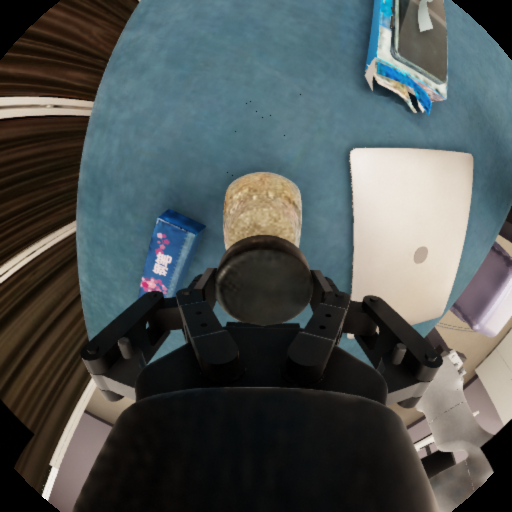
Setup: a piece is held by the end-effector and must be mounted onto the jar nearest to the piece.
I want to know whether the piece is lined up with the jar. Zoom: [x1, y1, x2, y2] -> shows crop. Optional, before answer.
[130, 150, 330, 350]
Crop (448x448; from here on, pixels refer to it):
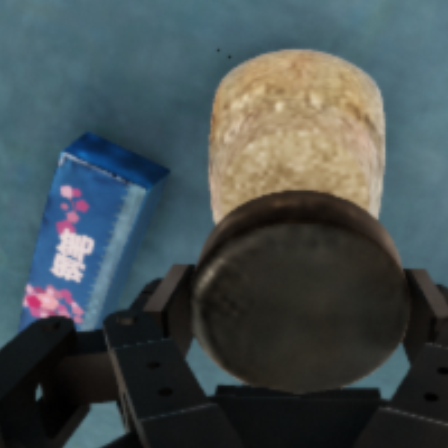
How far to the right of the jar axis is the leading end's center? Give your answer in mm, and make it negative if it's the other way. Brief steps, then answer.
Leading end at (299, 283), jar at (294, 202)
Gap along the axis ≈ 32.1 mm
Pushed straight on, it lands at (300, 236)
Its miss has a component of 6.8 px to the right
Scale that way ≈ 2.71 px/mm
Offset = 6.8 / 2.71 = 2.5 mm
So: 2.5
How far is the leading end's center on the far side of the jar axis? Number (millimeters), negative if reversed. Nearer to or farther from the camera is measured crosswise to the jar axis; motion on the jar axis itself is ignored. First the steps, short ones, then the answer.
Leading end at (299, 283), jar at (294, 202)
Gap along the axis ≈ 32.1 mm
Pushed straight on, it lands at (300, 236)
Its miss has a component of 33.9 px further from the camera
Scale that way ≈ 2.45 px/mm
Offset = 33.9 / 2.45 = 13.8 mm
So: 13.8
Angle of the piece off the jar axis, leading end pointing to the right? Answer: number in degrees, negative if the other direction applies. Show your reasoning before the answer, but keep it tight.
Leading end at (299, 283)
10 mm back along its center line: (298, 302)
If it were straight, that would be at (298, 300)
The difference has a component of 0.1 px to the right
At about 3.31 px/mm, that's 0.1 / 3.31 = 0.0 mm
Its rear end leans asin(0.0 / 10) = 0° that way
So: 0
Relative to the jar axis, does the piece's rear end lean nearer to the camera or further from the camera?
further
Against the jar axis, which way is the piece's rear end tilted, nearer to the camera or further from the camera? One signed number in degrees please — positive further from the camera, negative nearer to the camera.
3
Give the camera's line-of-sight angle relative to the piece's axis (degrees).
35
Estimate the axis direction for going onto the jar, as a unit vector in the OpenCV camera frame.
[0.04, -0.46, 0.89]
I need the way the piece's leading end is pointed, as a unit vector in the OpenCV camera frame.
[0.04, -0.50, 0.86]
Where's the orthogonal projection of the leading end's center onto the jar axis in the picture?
(292, 244)
